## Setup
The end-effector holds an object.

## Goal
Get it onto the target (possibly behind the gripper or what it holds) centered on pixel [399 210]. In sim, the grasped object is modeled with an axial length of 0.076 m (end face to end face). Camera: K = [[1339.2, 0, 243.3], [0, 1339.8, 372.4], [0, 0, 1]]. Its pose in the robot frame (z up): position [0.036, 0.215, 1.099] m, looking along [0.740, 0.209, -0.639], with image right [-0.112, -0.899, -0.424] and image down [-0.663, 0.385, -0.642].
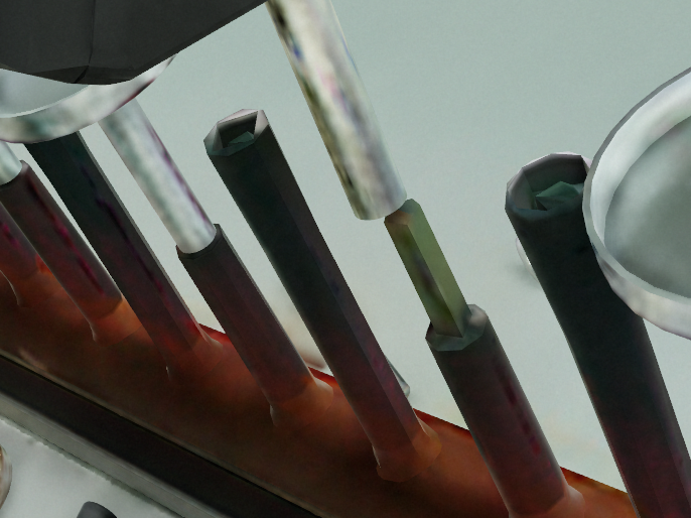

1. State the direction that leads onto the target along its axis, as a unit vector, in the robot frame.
[0.00, 0.00, -1.00]
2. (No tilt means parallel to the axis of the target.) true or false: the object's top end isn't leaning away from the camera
false
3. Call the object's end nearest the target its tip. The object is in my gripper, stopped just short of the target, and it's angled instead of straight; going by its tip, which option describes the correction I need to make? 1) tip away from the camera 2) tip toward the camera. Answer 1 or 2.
1
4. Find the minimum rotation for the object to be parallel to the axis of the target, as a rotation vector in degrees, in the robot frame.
[-3, -7, 0]
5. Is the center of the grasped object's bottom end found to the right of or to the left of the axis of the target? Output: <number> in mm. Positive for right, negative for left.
-3.2
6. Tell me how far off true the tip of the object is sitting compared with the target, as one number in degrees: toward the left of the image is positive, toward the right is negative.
4°
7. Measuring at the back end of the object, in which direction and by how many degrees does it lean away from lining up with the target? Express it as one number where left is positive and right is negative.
-4°
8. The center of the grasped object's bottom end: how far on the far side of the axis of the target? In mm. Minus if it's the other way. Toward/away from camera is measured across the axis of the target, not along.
-2.0
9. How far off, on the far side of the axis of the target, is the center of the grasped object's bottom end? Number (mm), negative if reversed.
-2.0
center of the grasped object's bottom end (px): (380, 203)
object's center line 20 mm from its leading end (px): (348, 126)
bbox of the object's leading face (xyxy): [353, 186, 407, 220]
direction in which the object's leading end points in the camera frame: [0.39, 0.74, 0.55]
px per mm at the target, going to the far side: 2.7
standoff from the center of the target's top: 5.7 mm
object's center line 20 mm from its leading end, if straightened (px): (346, 134)
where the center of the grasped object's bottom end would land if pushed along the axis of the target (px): (389, 221)
